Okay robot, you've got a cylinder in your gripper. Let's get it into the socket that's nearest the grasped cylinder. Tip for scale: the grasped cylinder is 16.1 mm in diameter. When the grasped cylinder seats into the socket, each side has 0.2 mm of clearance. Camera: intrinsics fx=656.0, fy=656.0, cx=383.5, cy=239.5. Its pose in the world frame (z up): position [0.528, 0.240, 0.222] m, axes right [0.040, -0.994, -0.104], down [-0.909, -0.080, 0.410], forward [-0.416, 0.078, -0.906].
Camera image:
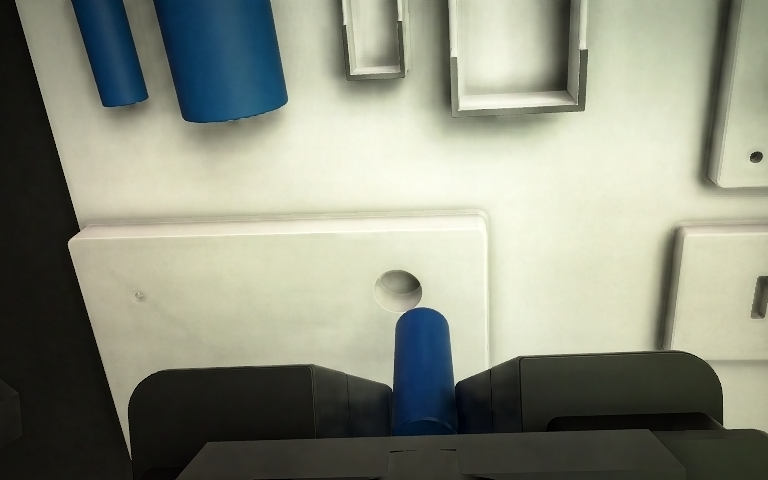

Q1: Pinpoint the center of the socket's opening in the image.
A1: [397, 291]
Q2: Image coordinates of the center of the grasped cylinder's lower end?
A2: [422, 329]
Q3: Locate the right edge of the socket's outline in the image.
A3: [421, 295]
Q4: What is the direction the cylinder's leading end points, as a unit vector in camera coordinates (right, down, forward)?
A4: [0.04, -0.43, 0.90]
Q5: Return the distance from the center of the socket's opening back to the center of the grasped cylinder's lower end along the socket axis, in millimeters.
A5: 33.4
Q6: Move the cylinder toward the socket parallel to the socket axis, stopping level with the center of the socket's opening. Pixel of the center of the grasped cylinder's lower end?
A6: [427, 277]
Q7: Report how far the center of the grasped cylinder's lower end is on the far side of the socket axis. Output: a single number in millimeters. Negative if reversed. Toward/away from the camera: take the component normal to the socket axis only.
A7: -7.0
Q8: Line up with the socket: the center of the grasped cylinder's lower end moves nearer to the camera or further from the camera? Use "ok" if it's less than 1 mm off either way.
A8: further
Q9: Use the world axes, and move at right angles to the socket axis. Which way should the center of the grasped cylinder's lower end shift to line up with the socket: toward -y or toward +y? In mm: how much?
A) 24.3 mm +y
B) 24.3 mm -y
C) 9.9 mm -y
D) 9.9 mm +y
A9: D
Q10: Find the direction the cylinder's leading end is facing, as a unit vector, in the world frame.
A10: [0.01, 0.07, -1.00]
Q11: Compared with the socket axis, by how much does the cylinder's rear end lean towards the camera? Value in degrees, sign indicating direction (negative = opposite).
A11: -1
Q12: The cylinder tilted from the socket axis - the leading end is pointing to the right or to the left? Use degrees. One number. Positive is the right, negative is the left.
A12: -4
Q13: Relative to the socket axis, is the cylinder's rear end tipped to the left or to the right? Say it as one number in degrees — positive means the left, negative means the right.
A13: -4
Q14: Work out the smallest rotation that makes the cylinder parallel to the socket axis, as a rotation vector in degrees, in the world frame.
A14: [-4, 1, 0]
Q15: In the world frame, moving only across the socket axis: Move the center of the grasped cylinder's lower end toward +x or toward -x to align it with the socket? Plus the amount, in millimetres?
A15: 6.4 mm -x
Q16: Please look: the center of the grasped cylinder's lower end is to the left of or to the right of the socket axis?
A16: right
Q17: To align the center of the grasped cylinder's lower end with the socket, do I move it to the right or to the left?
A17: left
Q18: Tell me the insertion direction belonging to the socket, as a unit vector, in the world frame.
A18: [0.00, 0.00, -1.00]
